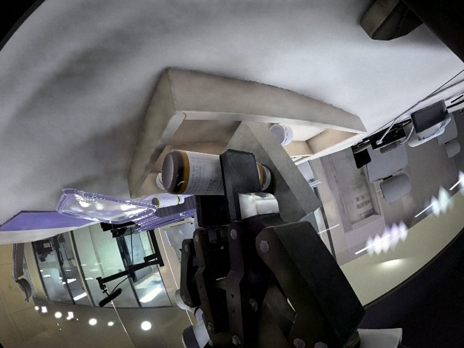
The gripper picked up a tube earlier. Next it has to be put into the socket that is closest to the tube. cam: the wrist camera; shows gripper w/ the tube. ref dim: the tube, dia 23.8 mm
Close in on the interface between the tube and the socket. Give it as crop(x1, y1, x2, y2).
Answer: crop(120, 50, 320, 250)
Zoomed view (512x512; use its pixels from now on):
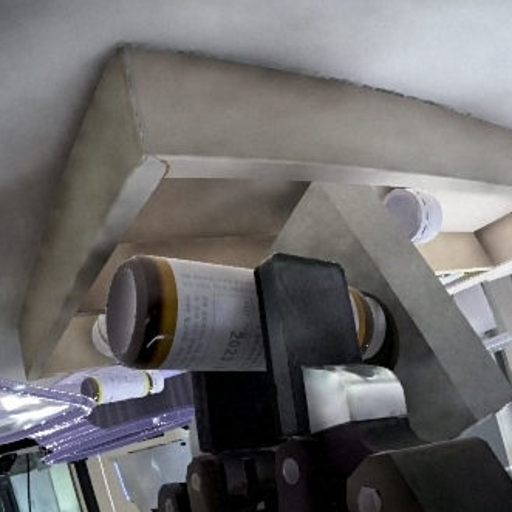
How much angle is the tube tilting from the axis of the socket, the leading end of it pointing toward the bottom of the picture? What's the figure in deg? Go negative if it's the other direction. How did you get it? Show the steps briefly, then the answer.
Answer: Leading end at [361, 327]
50 mm back along its center line: [208, 317]
If it were straight, that would be at [209, 359]
The difference has a component of 40.9 px toward the top of the picture
At about 4.46 px/mm, that's 40.9 / 4.46 = 9.2 mm
Its back end leans asin(9.2 / 50) = 11° that way, so its leading end points toward the bottom of the picture
Final answer: 11
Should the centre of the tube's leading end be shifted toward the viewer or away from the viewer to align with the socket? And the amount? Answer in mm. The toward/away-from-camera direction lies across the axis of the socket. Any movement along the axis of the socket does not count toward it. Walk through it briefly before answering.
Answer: Leading end at [361, 327], socket at [362, 339]
Gap along the axis ≈ 5.4 mm
Pushed straight in, it lands at [374, 325]
Its miss has a component of 14.8 px toward the viewer
Scale that way ≈ 2.44 px/mm
Offset = 14.8 / 2.44 = 6.1 mm
Final answer: Away, 6.1 mm
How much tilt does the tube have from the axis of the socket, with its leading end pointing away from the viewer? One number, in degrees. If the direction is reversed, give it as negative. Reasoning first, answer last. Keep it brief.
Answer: If it were straight, the tube would be seen about 44° from end-on
It's seen about 43° from end-on
Its back end leans 44 - 43 = 1° toward the viewer, so its leading end points away from the viewer
Final answer: 1
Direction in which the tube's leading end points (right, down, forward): [0.78, 0.06, 0.62]
